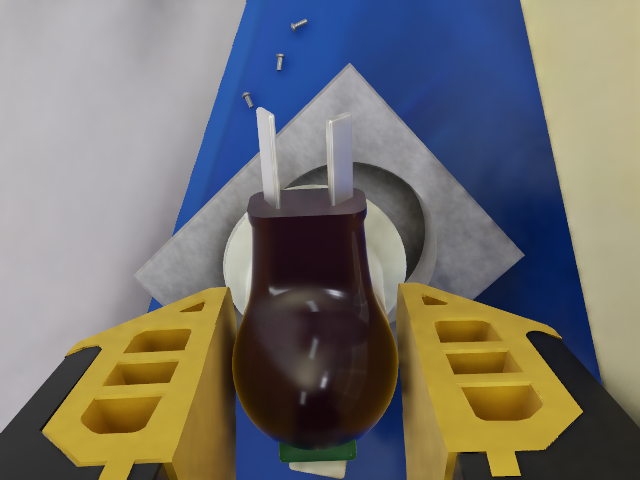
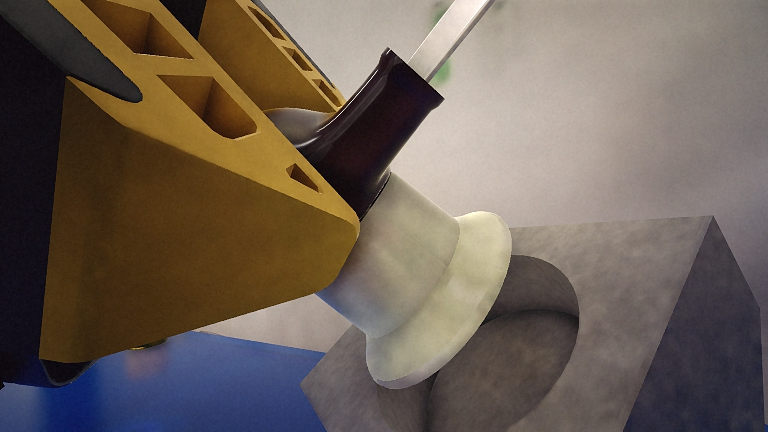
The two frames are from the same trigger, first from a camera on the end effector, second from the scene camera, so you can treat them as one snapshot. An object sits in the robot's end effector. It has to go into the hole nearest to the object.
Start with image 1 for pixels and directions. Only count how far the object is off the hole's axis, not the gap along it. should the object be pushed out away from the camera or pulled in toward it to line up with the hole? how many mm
pulled in toward the camera, 3 mm

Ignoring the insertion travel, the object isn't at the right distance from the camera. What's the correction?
Bring it closer to the camera.

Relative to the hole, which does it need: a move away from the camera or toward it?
toward

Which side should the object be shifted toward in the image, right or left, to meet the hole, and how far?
Right, 9 mm

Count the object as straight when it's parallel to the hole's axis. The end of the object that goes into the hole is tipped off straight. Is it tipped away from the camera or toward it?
toward
